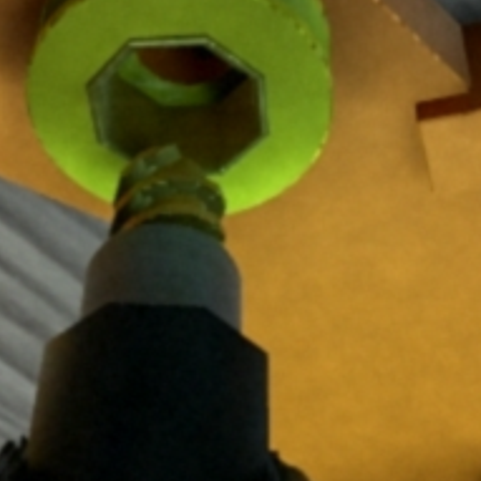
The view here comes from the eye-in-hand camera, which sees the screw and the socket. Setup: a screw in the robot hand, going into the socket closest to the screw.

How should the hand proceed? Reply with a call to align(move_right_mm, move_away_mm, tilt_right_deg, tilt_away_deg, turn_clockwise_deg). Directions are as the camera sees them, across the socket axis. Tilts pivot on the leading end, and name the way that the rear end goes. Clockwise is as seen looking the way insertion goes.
align(-0.1, -6.2, -1, 1, 0)

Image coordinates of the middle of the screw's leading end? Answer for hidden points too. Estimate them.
(171, 180)

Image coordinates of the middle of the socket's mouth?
(178, 111)

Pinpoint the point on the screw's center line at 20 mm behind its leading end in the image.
(161, 314)

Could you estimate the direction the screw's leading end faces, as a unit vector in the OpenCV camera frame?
[0.03, -0.70, 0.71]

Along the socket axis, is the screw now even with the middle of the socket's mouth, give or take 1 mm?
no

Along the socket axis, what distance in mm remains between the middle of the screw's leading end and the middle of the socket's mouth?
4.6 mm

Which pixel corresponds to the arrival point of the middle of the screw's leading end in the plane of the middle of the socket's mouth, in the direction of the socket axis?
(174, 154)

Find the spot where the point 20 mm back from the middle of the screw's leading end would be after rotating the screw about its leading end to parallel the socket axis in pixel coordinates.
(157, 316)
